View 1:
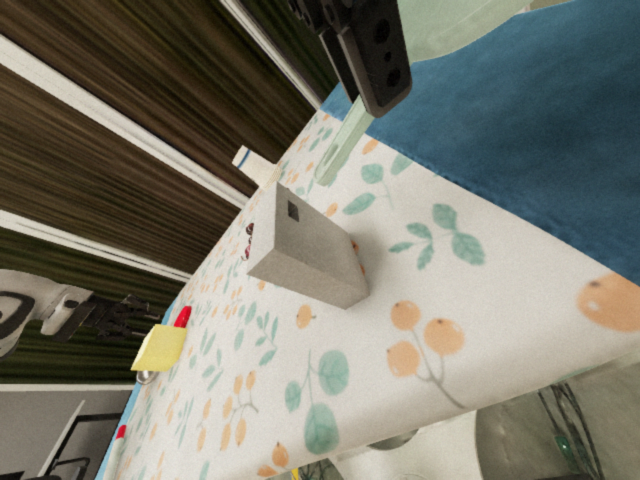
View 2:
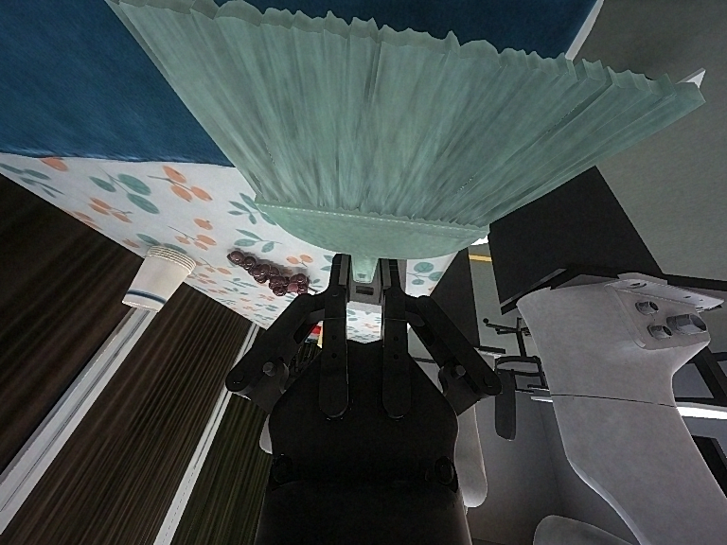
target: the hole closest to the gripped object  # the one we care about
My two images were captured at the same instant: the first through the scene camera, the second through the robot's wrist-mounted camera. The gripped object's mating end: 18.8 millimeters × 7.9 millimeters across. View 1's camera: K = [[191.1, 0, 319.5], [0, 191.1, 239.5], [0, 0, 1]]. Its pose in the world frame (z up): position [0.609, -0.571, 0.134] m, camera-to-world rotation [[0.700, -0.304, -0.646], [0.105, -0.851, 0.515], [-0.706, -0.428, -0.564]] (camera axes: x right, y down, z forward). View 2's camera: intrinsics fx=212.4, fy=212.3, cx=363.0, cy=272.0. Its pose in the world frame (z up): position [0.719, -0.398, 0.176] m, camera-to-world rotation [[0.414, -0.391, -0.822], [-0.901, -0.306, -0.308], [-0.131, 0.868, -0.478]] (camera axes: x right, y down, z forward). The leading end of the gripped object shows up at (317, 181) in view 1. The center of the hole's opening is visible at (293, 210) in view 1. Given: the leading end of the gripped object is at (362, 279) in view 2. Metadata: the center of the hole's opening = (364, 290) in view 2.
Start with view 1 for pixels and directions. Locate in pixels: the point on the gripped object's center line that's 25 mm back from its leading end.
(339, 149)
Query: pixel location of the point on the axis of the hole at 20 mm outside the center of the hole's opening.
(311, 192)
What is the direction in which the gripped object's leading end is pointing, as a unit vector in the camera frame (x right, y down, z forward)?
[-0.54, 0.65, 0.53]
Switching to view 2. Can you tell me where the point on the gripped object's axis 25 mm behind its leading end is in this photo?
(364, 272)
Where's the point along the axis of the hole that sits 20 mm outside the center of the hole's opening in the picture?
(366, 282)
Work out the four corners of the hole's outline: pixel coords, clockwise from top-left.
(356, 285), (374, 287), (373, 295), (355, 292)
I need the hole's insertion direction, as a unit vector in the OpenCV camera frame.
[-0.07, 0.47, 0.88]
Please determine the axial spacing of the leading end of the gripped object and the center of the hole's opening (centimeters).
2.77
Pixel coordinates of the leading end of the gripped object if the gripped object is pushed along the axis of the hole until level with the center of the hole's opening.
(361, 289)
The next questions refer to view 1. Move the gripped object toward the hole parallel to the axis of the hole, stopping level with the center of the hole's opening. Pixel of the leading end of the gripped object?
(292, 207)
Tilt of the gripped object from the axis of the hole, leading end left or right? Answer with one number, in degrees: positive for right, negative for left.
10
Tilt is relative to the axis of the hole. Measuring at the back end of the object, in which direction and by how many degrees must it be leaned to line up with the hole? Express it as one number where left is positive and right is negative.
-10°
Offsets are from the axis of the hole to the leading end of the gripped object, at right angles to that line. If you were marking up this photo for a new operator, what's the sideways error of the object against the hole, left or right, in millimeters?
Left, 1.9 mm
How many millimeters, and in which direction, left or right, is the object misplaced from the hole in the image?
1.9 mm, left
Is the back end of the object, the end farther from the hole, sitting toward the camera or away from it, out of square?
Toward the camera
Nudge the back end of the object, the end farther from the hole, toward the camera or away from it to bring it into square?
Away from it
